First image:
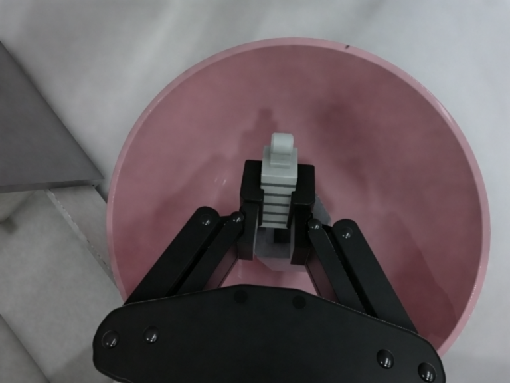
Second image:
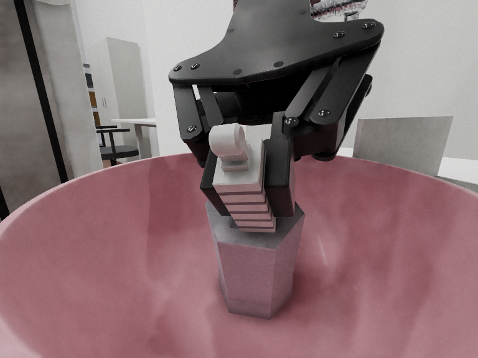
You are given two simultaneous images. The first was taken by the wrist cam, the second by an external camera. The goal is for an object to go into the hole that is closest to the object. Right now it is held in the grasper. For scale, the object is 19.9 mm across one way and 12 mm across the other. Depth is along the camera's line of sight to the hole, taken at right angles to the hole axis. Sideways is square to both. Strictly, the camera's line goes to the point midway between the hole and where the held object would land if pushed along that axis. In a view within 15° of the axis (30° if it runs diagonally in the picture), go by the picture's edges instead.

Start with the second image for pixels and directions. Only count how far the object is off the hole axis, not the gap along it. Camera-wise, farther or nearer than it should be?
Nearer
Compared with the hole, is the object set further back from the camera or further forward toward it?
Further forward
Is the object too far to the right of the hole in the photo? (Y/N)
Y
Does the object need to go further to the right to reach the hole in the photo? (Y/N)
N
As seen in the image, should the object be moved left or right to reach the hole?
Left
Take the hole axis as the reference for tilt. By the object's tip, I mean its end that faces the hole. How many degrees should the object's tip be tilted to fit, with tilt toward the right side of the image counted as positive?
-12.1°
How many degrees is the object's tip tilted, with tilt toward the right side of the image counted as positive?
12.1°
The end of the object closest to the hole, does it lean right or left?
It leans right.
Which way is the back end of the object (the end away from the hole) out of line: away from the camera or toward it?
Toward it
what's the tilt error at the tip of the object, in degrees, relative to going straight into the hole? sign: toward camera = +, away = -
-18.3°
